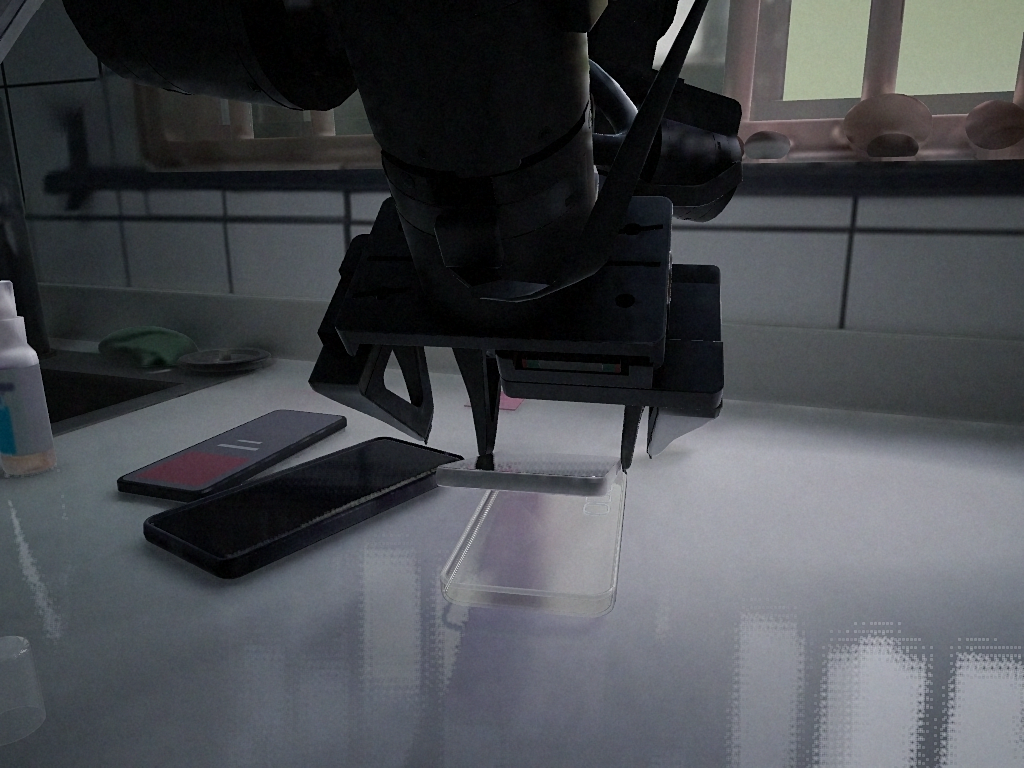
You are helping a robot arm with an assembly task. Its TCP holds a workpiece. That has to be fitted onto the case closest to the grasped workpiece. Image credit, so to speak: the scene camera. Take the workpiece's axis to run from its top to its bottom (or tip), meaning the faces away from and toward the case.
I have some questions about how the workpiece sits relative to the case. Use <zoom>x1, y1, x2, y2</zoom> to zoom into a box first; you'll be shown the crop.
<zoom>320, 280, 670, 630</zoom>
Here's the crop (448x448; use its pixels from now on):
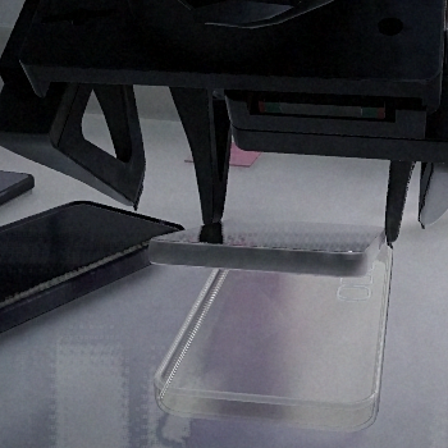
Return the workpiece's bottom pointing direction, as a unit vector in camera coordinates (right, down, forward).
[-0.05, 1.00, -0.03]
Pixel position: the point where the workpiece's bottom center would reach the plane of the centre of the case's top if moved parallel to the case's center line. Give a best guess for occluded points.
[284, 303]
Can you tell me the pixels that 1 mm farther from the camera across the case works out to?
1.1
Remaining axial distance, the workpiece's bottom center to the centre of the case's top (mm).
20.4 mm
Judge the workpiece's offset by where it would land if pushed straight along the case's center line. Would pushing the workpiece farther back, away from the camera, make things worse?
No
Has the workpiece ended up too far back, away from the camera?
No
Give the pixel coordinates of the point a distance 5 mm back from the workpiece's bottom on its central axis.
[285, 241]
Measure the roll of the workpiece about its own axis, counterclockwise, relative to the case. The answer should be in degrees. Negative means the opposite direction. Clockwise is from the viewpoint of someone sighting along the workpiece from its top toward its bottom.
-1
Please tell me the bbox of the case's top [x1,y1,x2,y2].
[143, 228, 394, 408]
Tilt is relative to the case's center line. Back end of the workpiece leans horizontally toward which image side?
Right
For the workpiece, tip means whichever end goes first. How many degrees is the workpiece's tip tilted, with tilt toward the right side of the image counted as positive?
-2°
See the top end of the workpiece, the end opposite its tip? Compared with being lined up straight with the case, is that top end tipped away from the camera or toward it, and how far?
Away from the camera, 16 degrees.
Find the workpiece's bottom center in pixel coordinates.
[284, 254]
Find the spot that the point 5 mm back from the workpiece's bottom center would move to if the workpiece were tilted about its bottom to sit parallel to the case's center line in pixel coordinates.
[284, 242]
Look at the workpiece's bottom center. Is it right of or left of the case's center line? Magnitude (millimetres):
Left, 2.6 mm
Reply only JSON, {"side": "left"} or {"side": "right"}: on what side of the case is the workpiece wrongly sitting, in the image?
{"side": "left"}
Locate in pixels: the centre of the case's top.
[291, 299]
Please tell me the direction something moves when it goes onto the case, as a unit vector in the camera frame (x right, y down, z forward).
[0.01, 0.97, 0.25]
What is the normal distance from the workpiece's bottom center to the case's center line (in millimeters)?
4.4 mm
